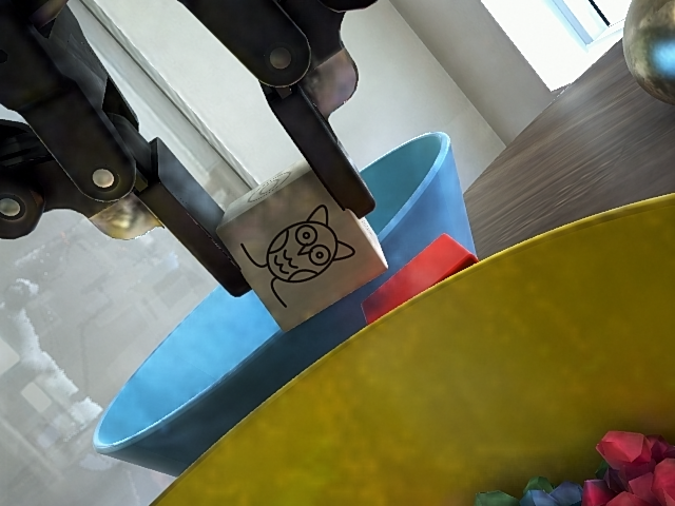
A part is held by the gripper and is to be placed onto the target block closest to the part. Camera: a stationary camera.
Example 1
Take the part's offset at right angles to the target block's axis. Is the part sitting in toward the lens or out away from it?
out
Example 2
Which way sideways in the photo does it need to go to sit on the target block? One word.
right
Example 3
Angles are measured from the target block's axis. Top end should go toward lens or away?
away
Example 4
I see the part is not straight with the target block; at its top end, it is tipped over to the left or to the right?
It is tipped to the right.
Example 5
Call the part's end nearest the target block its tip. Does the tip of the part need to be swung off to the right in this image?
Yes.
